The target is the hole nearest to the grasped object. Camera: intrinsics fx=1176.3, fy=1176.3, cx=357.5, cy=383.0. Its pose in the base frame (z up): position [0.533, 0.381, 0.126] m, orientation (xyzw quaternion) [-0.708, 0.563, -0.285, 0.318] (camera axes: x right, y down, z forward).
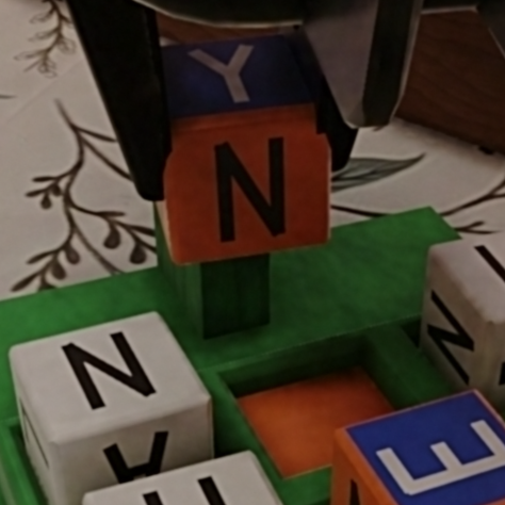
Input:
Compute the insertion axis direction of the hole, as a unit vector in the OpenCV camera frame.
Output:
[-0.05, 0.77, 0.64]
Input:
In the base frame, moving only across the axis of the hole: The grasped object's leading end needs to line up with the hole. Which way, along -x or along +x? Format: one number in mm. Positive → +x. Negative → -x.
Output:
-3.6
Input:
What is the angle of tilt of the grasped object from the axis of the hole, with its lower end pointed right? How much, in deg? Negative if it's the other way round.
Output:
1
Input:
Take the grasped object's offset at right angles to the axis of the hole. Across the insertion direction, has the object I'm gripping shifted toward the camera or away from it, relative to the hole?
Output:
It has shifted away from the camera.
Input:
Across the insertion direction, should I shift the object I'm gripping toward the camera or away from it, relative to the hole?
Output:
I should shift it toward the camera.
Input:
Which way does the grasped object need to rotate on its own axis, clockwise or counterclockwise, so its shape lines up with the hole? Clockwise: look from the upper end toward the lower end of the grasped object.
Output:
counterclockwise
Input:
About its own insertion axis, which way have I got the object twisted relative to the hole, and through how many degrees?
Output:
Clockwise, through 10 degrees.
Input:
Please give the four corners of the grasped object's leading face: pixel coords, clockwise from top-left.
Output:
(149, 183), (294, 164), (332, 248), (173, 271)
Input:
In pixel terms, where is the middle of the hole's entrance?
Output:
(326, 400)
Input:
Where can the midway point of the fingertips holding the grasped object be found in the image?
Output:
(235, 152)
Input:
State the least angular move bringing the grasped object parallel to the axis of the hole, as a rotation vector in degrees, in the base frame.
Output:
[0, 3, 0]
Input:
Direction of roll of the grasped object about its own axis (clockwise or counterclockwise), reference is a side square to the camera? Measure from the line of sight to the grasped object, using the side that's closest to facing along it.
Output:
counterclockwise
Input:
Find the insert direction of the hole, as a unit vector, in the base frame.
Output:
[0.00, 0.00, -1.00]
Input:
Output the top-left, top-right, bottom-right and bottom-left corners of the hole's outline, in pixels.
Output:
(218, 372), (364, 334), (440, 429), (282, 477)
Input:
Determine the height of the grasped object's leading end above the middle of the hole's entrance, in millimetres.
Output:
25.8 mm
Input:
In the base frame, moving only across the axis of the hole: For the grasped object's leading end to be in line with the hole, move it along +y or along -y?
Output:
-y
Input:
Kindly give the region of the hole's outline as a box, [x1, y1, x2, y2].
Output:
[218, 334, 440, 477]
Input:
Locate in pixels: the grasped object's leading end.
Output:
(237, 214)
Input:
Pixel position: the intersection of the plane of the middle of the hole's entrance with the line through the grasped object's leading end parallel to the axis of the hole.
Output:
(241, 369)
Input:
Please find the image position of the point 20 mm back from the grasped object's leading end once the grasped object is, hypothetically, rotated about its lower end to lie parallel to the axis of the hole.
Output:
(234, 70)
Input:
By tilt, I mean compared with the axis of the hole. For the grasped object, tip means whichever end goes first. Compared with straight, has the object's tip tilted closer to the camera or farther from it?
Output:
Farther from the camera.
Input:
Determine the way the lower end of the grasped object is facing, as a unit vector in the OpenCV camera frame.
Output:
[-0.03, 0.74, 0.67]
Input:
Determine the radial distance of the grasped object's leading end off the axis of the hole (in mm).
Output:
13.9 mm
